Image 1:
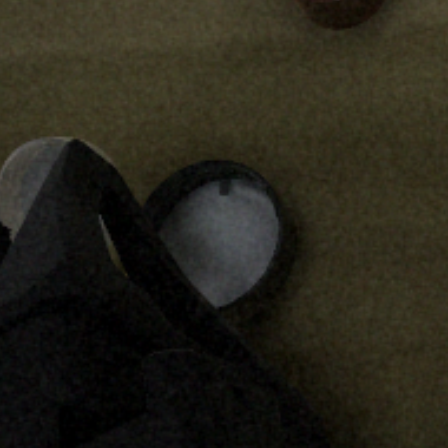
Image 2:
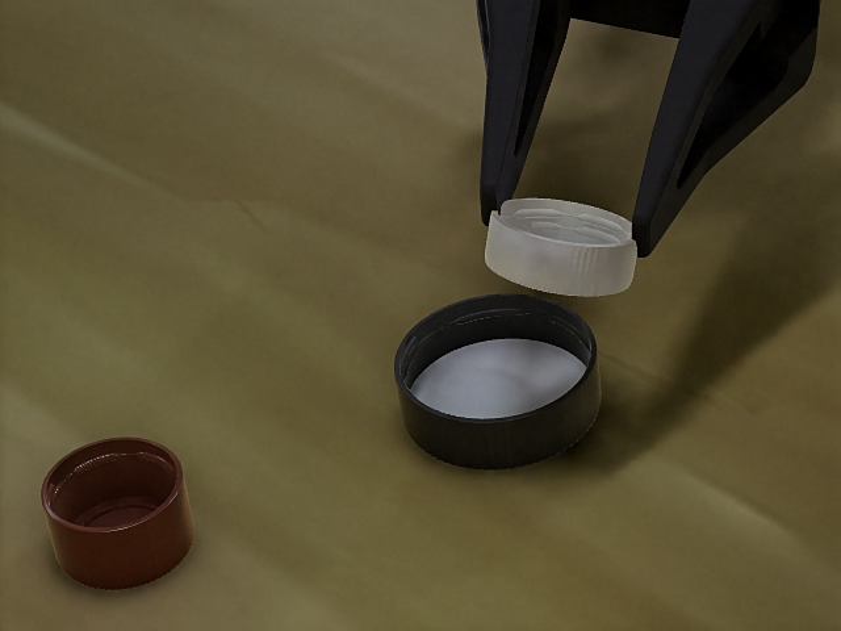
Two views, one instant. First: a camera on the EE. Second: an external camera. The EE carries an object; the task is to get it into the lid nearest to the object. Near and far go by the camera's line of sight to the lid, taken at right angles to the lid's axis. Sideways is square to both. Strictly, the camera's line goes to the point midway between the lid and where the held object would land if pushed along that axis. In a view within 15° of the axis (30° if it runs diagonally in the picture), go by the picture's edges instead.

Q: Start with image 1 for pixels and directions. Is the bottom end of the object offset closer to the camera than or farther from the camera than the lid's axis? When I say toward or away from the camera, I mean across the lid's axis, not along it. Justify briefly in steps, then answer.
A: Image 1: leading end at (71, 199), lid at (204, 235)
Image 2: leading end at (557, 272), lid at (495, 355)
Let g be the gap along the axis, d the offset away from image 1's camera, and s the offset downward in image 1
s ≈ 11.8 mm
In image 1 it looks 30.6 mm out along the axis: 0.49 g + 0.87 d - 0.05 s = 30.6
In image 2 it looks 15.0 mm out along the axis: 0.78 g - 0.62 d + 0.11 s = 15.0
Solving: g = 31.8 mm, d = 17.9 mm
Answer: farther
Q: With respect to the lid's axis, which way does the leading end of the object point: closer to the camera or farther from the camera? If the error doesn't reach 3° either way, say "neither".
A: farther
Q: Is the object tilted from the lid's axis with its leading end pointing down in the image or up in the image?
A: up
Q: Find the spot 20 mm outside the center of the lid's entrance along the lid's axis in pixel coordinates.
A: (171, 210)
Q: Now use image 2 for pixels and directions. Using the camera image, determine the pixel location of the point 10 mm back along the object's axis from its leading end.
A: (565, 225)
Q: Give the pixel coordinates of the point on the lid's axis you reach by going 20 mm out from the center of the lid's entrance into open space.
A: (485, 281)
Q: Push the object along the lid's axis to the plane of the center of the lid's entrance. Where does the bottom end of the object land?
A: (571, 393)
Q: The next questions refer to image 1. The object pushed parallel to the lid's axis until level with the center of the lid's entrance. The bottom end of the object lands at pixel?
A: (131, 238)
